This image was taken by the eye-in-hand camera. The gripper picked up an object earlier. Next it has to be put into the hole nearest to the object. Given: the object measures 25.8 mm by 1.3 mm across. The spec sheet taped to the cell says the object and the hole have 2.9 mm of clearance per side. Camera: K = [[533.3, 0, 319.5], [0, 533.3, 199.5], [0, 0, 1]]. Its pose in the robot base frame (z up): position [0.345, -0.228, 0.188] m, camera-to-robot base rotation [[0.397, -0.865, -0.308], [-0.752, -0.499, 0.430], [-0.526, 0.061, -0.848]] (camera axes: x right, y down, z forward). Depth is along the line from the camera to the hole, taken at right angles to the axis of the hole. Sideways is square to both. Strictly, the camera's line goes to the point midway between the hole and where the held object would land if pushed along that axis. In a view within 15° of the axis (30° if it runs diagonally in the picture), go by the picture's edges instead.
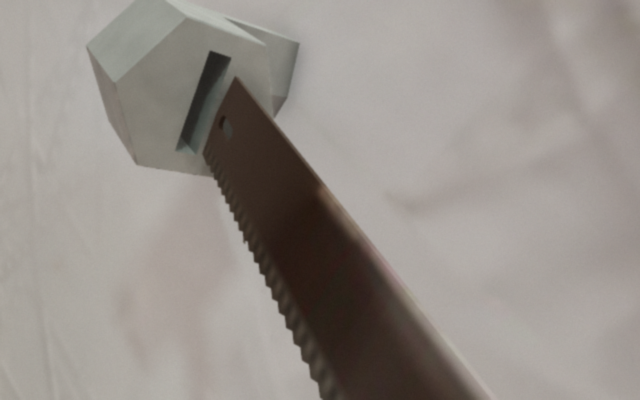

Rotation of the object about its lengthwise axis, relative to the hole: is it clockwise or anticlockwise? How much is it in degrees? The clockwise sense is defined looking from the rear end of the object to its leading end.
1° clockwise
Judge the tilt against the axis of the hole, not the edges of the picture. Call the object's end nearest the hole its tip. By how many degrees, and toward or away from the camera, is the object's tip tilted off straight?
6 degrees, away from the camera.
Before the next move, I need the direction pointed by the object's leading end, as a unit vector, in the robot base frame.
[0.05, 0.88, -0.48]
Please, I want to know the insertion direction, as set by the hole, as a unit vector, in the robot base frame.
[0.00, 0.94, -0.35]
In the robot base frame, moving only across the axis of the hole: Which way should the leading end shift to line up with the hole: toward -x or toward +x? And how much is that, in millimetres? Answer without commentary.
1 mm +x
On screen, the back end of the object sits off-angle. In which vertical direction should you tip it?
Up
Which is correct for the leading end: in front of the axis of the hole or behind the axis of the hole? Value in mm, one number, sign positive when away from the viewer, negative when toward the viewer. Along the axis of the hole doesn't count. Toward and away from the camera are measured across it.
4
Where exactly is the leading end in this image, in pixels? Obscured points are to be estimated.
[218, 114]
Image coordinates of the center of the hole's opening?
[202, 105]
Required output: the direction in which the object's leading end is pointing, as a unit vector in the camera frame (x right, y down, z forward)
[-0.39, -0.51, 0.77]
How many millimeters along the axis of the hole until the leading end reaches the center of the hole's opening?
3 mm
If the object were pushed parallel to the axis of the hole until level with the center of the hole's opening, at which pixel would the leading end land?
[214, 110]
